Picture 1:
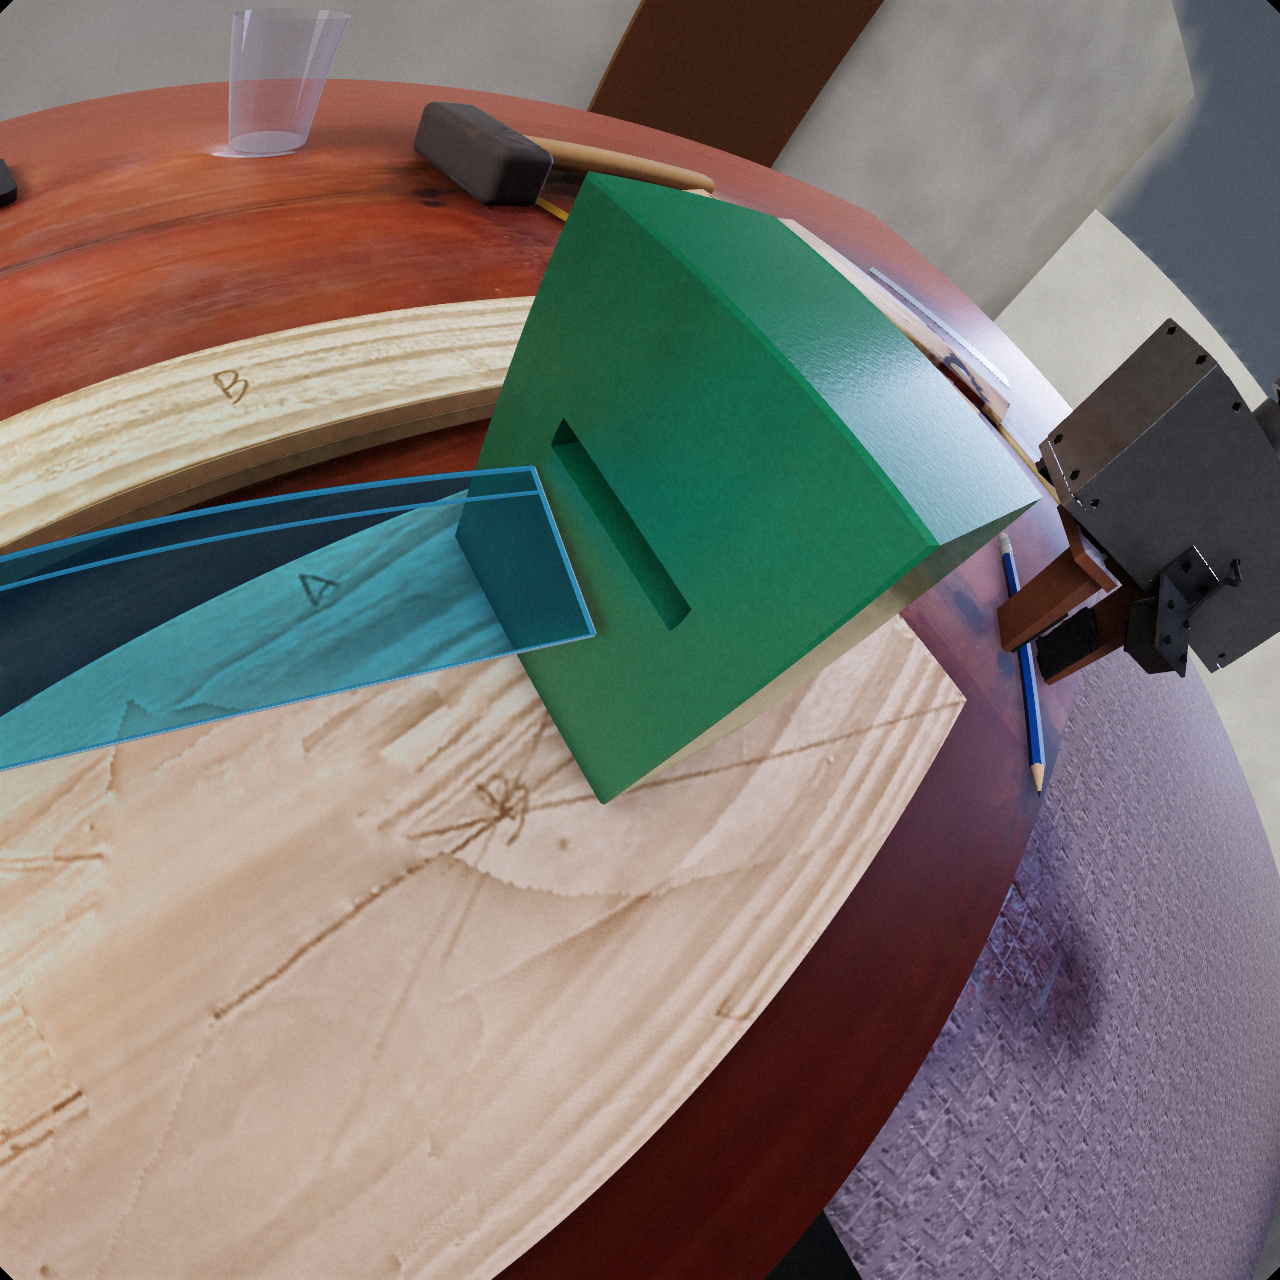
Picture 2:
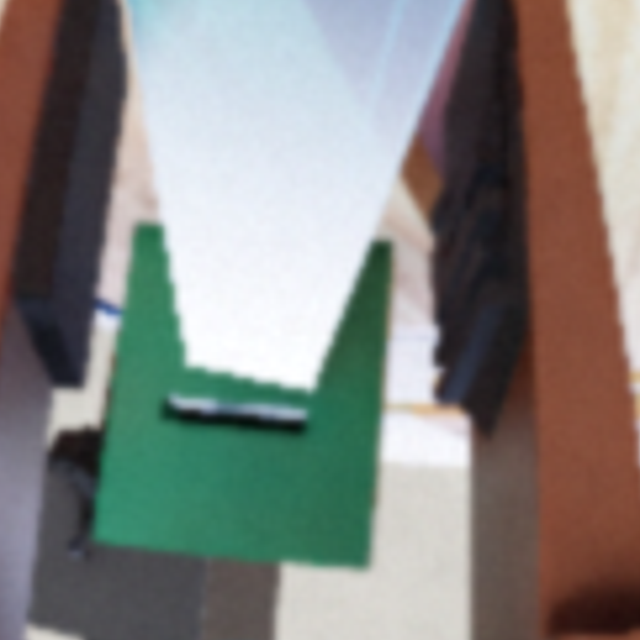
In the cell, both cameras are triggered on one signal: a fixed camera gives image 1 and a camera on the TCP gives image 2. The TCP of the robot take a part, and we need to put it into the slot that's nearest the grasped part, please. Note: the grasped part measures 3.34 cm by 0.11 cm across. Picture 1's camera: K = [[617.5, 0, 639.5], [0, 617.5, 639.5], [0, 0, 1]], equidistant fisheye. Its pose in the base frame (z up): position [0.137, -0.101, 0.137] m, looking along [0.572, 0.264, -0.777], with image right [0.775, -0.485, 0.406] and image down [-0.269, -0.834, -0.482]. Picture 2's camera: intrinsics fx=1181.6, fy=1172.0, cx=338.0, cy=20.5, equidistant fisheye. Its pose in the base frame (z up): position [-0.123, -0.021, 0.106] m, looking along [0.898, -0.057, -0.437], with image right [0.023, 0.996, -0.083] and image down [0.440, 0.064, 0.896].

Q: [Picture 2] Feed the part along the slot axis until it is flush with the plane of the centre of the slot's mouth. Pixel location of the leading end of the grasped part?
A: (251, 377)

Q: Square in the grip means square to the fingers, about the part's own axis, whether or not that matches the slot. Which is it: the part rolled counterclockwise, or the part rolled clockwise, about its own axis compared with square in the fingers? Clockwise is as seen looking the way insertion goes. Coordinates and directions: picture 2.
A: clockwise

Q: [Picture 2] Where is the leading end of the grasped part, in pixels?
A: (250, 375)

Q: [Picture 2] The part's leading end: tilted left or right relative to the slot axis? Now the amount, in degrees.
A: left, 8 degrees

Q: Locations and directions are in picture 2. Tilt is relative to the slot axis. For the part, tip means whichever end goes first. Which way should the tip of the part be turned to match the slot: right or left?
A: Right

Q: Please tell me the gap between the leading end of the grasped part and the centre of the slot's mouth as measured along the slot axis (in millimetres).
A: 2.8 mm

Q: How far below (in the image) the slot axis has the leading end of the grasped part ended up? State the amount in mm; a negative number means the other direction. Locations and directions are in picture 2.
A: -10.6

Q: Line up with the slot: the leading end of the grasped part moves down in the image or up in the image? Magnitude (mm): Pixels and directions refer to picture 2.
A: down, 10.6 mm

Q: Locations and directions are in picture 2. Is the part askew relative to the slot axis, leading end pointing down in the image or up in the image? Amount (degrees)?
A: down, 1 degree

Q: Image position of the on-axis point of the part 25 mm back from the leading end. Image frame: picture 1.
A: (416, 567)

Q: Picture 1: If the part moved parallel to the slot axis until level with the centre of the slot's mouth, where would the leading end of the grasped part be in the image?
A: (577, 541)

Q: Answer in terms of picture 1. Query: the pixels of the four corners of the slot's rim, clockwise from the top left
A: (562, 416), (692, 610), (670, 633), (550, 444)

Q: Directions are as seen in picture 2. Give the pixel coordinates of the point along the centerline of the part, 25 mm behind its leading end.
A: (251, 357)

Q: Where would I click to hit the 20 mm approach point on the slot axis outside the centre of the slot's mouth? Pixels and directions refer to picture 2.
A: (221, 405)

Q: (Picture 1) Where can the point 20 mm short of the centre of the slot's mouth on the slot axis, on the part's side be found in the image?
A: (498, 546)

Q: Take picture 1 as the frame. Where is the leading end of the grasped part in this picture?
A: (564, 545)

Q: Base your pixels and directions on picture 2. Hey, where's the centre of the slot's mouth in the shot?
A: (232, 415)

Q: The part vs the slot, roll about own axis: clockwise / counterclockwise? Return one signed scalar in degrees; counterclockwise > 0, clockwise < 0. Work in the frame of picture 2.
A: -6

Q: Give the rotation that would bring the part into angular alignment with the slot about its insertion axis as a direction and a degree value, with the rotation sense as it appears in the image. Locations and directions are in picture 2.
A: anticlockwise 6 deg

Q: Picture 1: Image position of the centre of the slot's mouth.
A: (613, 518)

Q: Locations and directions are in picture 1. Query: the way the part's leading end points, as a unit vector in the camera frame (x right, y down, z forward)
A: [0.84, -0.19, 0.51]

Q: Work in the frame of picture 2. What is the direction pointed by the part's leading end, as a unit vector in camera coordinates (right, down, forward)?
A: [-0.09, 0.46, 0.88]
